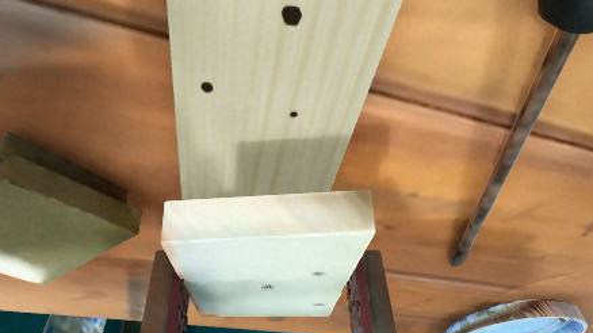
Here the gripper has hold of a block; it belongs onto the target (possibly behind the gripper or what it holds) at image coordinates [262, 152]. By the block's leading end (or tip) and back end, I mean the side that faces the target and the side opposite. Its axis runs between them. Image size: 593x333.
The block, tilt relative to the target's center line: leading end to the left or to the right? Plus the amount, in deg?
Right, 1 degree

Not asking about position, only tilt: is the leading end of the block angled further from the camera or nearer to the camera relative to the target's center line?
Nearer

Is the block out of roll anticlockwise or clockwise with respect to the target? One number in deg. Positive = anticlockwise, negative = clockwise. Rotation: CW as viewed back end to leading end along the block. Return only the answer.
6

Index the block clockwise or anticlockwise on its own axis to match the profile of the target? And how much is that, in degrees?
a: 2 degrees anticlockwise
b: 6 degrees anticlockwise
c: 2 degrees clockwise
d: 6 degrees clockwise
d

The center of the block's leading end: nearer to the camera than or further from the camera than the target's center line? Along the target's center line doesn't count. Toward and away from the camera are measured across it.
Further

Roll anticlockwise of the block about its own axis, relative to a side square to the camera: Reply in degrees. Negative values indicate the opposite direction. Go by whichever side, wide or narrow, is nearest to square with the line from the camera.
0
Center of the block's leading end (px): [265, 252]
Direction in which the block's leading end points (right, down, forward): [-0.03, -0.92, 0.39]
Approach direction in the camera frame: [-0.04, -0.85, 0.52]
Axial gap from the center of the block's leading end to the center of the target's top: 38.6 mm
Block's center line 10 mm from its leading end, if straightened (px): [266, 281]
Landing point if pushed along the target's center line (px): [264, 158]
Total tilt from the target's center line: 8 degrees
